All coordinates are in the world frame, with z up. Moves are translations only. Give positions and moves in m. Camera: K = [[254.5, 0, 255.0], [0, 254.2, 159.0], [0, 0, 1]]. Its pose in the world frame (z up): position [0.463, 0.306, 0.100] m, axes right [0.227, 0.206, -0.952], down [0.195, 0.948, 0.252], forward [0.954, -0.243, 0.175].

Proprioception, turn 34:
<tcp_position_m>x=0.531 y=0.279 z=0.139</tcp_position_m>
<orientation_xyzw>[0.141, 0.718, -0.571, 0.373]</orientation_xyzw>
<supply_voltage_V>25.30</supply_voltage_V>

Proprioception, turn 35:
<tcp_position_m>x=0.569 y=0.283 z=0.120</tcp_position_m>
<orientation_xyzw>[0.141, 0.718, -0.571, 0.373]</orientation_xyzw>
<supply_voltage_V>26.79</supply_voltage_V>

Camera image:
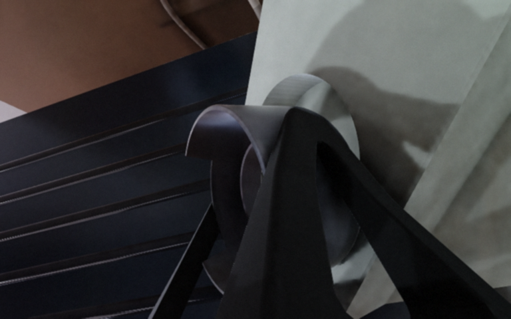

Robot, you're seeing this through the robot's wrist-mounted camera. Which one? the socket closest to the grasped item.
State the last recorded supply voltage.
26.79 V
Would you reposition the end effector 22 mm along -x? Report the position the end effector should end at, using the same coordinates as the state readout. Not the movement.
x=0.547 y=0.283 z=0.120
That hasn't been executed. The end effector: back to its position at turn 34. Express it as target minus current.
x=-0.038 y=-0.004 z=0.019
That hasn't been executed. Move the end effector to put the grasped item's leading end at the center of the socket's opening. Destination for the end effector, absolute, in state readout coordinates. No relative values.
x=0.571 y=0.269 z=0.116
